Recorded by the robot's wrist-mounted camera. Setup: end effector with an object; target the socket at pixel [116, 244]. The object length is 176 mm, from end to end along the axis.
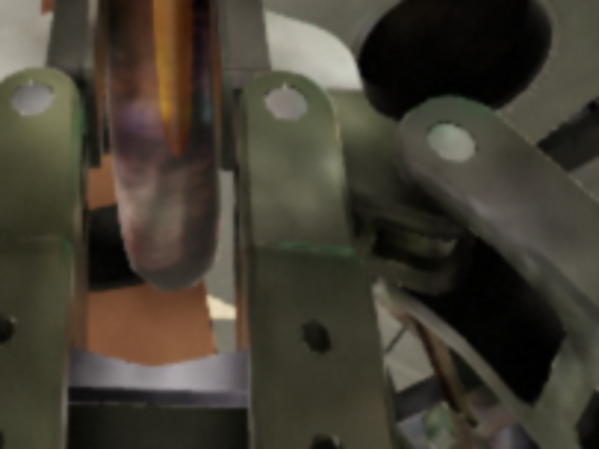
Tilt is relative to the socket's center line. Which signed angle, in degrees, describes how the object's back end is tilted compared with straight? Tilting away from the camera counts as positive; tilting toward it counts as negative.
-2°

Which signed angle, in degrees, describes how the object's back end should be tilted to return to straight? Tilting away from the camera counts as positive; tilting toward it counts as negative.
+2°

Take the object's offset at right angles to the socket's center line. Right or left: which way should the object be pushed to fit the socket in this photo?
It should be pushed to the left.

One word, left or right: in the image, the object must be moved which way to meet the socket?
left

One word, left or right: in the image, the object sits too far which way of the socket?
right

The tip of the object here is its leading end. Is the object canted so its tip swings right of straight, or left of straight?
Left

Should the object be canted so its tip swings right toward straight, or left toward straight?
Right

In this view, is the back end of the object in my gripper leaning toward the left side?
No

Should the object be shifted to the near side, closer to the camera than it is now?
No
